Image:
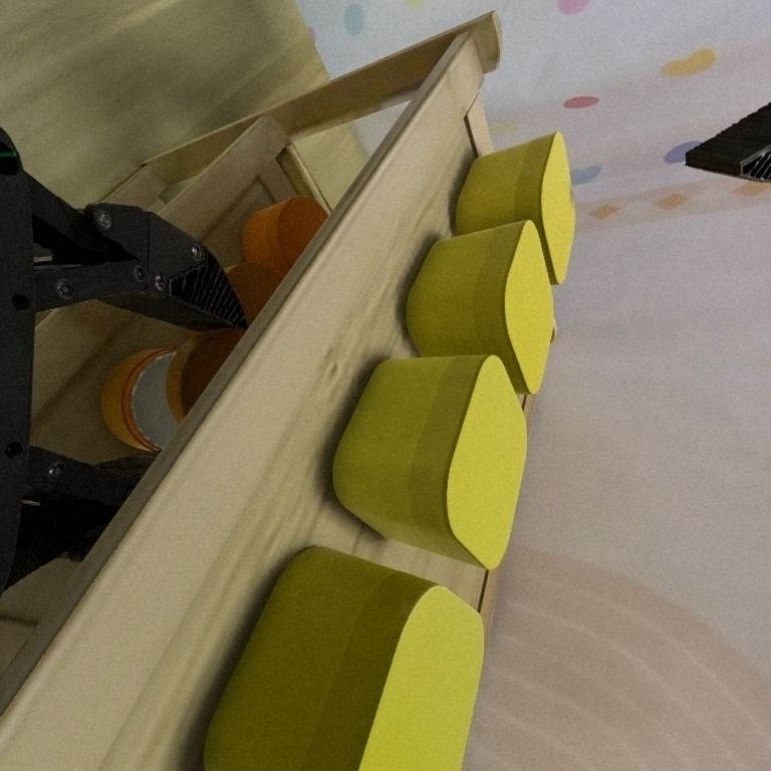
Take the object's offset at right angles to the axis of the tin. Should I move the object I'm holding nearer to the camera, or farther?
I should move it nearer.

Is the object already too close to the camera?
No

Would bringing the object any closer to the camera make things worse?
No

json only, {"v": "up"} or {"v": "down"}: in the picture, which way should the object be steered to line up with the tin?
{"v": "down"}

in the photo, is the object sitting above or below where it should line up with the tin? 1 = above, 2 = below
1
